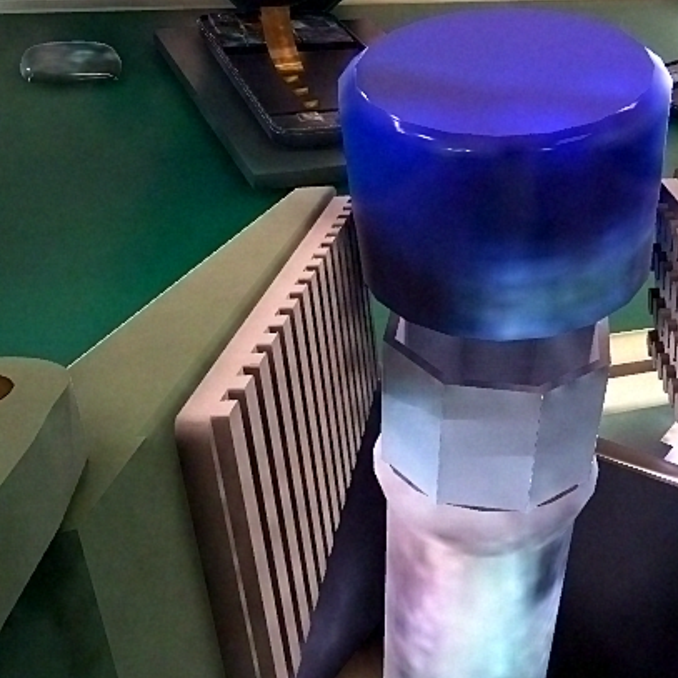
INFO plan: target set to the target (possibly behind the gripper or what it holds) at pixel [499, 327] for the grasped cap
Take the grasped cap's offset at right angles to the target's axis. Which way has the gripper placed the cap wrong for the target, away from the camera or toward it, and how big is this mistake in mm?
Away from the camera, 2.2 mm.

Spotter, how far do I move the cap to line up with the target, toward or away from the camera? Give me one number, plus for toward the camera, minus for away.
+2.2 mm

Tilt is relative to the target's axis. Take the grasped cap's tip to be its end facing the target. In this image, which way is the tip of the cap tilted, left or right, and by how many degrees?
Right, 5 degrees

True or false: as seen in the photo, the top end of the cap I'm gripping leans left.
True

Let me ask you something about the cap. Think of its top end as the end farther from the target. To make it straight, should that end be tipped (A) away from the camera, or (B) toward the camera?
A
